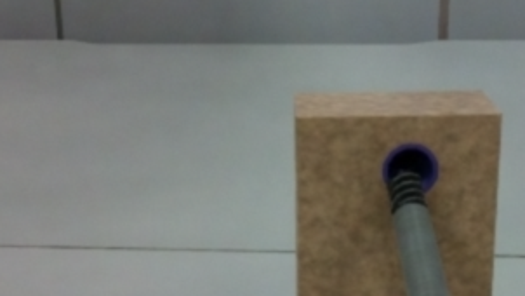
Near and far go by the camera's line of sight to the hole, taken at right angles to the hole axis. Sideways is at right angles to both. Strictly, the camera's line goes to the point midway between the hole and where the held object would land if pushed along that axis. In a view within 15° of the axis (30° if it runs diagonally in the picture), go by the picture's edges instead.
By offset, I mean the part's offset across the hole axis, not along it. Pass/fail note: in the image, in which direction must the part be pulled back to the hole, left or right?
Right

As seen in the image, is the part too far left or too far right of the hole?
Too far left

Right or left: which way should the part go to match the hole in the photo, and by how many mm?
Right, 2.9 mm

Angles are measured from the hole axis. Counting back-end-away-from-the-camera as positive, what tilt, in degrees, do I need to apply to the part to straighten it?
-22 degrees
